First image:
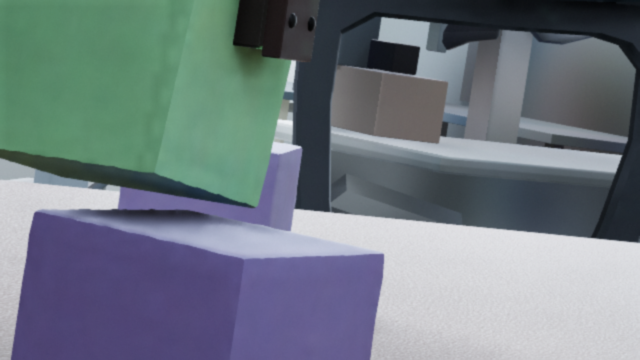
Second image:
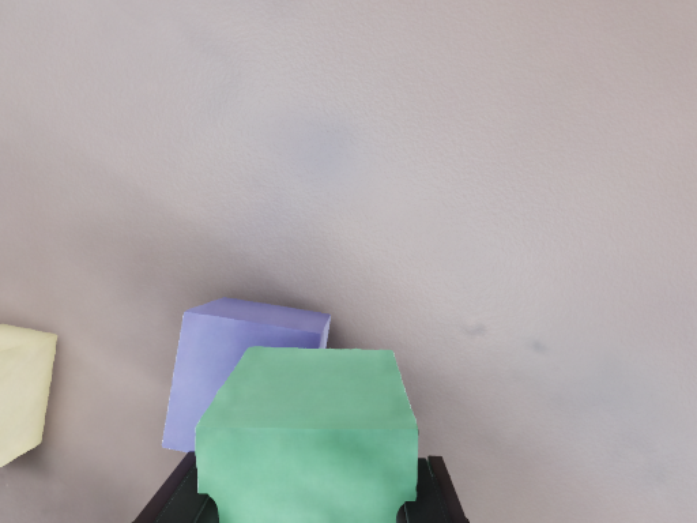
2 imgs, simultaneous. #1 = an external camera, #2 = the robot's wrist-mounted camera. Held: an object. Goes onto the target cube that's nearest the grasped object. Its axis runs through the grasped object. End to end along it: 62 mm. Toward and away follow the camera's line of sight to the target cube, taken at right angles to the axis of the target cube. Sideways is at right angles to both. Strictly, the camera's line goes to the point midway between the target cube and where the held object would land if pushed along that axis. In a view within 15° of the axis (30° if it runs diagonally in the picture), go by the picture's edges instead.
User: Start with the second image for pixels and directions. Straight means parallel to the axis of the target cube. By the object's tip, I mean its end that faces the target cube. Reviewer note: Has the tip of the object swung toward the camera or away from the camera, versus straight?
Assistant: The tip has swung 7° toward the camera.

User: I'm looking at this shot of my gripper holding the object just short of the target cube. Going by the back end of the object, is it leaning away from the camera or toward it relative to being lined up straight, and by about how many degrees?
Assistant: Away from the camera, 7°

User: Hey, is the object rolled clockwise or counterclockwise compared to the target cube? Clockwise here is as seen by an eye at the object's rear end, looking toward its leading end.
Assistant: Counterclockwise

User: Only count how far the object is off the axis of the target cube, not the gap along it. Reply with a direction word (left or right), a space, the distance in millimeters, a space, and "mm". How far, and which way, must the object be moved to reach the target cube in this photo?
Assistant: left 33.7 mm

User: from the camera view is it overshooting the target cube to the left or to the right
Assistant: to the right

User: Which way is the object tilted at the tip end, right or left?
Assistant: Left

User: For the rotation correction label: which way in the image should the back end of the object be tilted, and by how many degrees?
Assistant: Left, 5°
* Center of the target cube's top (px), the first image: (212, 230)
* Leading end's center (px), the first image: (104, 177)
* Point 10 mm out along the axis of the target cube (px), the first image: (218, 187)
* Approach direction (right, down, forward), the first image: [-0.15, 0.99, 0.07]
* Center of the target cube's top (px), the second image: (240, 391)
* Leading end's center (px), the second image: (320, 416)
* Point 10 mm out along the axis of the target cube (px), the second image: (234, 399)
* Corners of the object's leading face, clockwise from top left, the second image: (247, 345), (393, 347), (389, 482), (251, 481)
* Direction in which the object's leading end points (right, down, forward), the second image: [0.00, -0.18, 0.98]
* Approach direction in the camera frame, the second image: [0.02, -0.03, 1.00]
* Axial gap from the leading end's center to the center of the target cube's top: 6.7 mm
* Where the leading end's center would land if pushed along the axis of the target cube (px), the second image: (321, 410)
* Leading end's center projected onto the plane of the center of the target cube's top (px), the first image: (100, 204)
